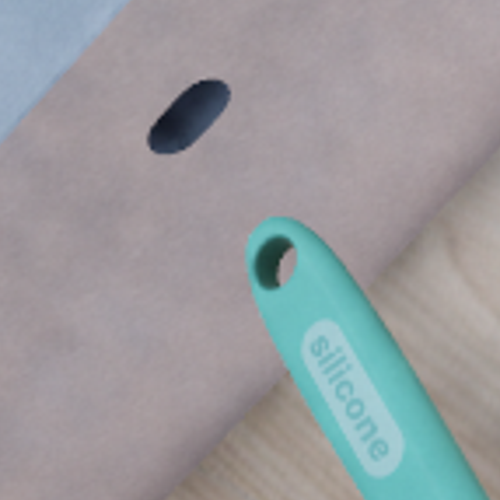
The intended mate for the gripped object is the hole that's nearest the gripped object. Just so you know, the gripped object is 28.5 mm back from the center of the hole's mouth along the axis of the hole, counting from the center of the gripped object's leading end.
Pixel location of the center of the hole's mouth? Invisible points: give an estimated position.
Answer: [189, 117]

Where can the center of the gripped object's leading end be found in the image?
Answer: [263, 226]

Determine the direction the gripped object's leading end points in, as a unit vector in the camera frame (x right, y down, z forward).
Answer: [-0.52, -0.61, 0.60]

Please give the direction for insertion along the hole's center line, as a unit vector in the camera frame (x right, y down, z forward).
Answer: [-0.48, -0.56, 0.68]

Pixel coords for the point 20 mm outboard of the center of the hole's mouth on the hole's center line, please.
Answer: [234, 201]

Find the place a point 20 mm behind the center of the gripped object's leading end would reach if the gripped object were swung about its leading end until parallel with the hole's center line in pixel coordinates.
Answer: [317, 325]

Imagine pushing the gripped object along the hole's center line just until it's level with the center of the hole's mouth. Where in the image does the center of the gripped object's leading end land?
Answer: [195, 104]

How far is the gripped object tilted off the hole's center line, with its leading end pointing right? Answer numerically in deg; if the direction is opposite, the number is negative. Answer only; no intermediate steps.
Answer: -2

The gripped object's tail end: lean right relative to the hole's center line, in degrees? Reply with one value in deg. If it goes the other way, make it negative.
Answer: 2

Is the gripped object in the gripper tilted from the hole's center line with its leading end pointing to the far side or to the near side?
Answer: Near side

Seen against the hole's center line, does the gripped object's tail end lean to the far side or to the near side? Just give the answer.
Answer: Far side
